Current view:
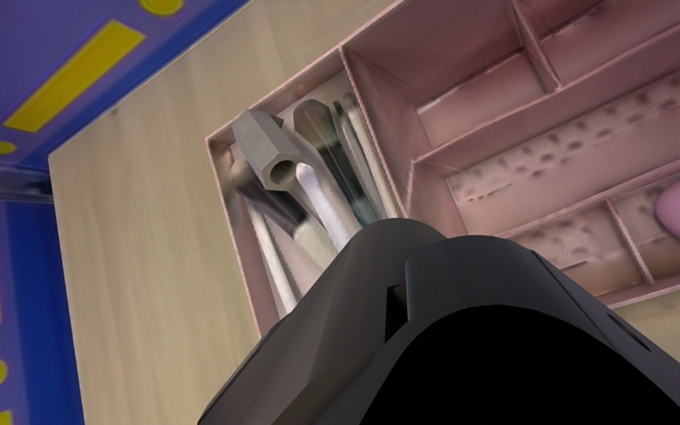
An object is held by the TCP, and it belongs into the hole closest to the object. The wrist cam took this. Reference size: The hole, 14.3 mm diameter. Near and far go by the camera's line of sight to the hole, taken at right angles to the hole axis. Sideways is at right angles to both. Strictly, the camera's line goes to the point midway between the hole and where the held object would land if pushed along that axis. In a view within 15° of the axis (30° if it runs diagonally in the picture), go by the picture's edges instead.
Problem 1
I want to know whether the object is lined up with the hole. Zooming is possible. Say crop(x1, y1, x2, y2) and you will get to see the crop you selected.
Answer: crop(240, 110, 340, 210)
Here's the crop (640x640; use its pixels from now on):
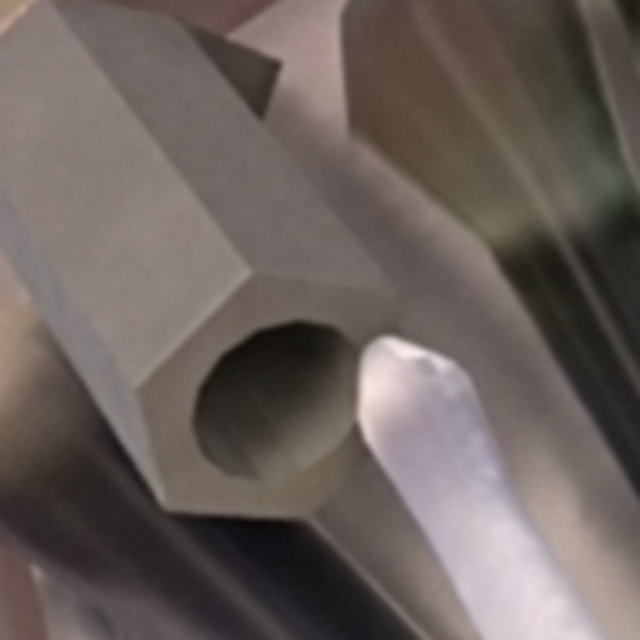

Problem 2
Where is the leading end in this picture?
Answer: (385, 359)

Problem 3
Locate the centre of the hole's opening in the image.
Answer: (280, 401)

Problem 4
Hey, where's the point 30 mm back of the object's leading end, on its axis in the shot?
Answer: (508, 574)

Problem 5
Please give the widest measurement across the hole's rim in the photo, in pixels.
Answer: 190 px

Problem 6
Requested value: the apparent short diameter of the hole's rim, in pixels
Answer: 143 px

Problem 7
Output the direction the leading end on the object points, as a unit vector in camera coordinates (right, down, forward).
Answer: [-0.35, -0.56, 0.75]

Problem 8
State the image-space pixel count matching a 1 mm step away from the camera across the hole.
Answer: 10.2

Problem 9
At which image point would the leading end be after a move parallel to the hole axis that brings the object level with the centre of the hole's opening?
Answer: (368, 337)

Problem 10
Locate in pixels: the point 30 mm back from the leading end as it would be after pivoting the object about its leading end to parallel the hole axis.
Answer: (566, 591)

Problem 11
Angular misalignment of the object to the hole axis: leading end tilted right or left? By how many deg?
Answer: right, 5°

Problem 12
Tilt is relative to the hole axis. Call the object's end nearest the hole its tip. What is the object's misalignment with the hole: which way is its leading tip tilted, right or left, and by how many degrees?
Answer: Right, 5 degrees

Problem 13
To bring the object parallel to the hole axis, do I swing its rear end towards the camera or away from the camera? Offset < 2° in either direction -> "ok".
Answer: away

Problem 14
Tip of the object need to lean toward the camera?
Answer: Yes

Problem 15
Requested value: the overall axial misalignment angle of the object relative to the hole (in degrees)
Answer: 9°
